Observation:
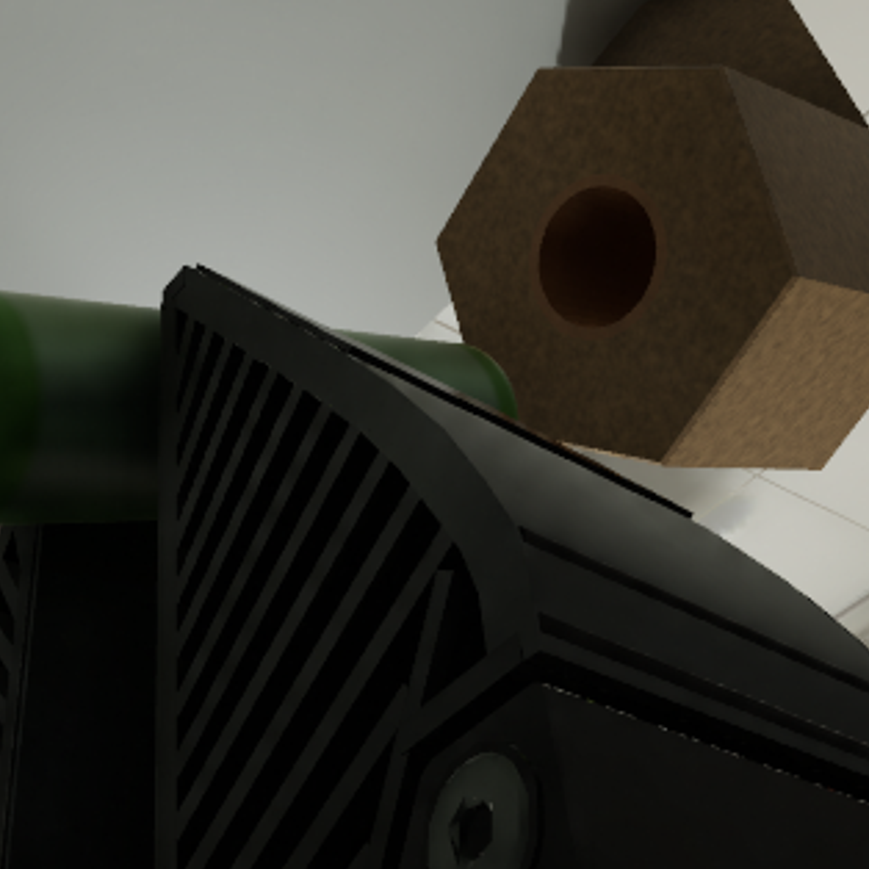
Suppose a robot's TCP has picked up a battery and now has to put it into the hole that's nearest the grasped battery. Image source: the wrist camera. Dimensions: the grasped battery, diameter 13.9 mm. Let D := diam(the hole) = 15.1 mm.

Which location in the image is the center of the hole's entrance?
(595, 256)

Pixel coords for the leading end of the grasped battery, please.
(458, 427)

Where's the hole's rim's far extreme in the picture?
(539, 252)

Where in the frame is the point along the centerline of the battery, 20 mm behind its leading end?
(287, 419)

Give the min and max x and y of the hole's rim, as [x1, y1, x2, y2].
[538, 186, 656, 327]

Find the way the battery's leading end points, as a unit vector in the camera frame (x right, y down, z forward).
[0.64, 0.07, 0.77]

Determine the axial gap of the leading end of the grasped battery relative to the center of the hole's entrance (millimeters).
32.3

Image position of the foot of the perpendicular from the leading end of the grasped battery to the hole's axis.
(385, 212)

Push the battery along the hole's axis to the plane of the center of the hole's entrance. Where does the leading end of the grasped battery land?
(666, 437)

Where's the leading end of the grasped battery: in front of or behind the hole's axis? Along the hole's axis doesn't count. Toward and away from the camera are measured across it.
In front

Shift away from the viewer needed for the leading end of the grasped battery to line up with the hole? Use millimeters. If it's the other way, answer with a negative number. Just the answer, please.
+11.8

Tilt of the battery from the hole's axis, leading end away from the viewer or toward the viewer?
Away

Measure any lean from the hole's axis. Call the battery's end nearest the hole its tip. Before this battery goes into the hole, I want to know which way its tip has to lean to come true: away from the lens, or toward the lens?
Toward the lens

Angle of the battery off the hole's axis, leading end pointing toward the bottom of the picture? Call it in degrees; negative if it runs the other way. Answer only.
0

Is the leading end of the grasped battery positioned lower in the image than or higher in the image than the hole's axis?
Lower
